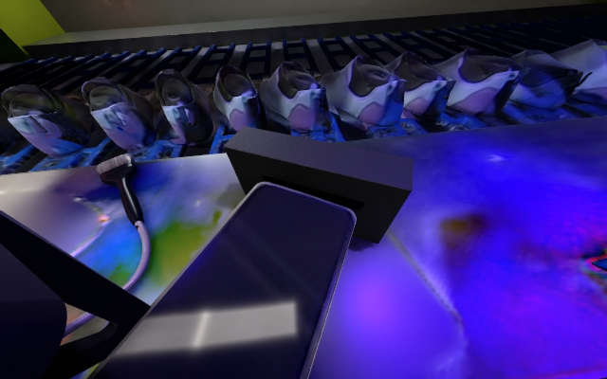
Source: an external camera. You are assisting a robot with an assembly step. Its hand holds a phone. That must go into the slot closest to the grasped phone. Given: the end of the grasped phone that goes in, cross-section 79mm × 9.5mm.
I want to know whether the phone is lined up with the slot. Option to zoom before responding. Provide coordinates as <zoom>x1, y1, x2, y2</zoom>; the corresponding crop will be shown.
<zoom>140, 29, 490, 379</zoom>
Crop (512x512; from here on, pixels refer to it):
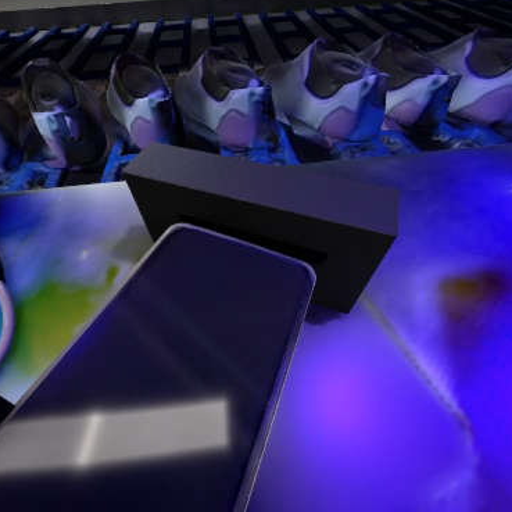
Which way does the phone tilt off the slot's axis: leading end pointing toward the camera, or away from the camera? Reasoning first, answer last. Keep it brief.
Leading end at (242, 245)
50 mm back along its center line: (191, 332)
If it were straight, that would be at (198, 337)
The difference has a component of 1.4 px toward the camera
At about 0.66 px/mm, that's 1.4 / 0.66 = 2.1 mm
Its rear end leans asin(2.1 / 50) = 2° that way, so its leading end points away from the camera
So: away
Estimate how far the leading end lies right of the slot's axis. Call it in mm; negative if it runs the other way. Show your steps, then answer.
Leading end at (242, 245), slot at (247, 238)
Gap along the axis ≈ 4.4 mm
Pushed straight in, it lands at (245, 239)
Its miss has a component of 1.7 px left
Scale that way ≈ 1.92 px/mm
Offset = 1.7 / 1.92 = 0.9 mm
So: -0.9
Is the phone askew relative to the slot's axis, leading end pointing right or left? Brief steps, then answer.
Leading end at (242, 245)
50 mm back along its center line: (191, 332)
If it were straight, that would be at (198, 337)
The difference has a component of 8.5 px left
At about 2.48 px/mm, that's 8.5 / 2.48 = 3.4 mm
Its rear end leans asin(3.4 / 50) = 4° that way, so its leading end points right
So: right
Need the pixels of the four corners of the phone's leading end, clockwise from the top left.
(182, 220), (311, 262), (307, 273), (185, 232)
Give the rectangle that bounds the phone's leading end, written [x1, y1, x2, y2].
[182, 220, 311, 273]
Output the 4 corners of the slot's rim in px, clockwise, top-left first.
(177, 213), (328, 253), (323, 266), (181, 226)
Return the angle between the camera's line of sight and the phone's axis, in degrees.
53
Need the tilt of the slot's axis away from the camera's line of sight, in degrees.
54
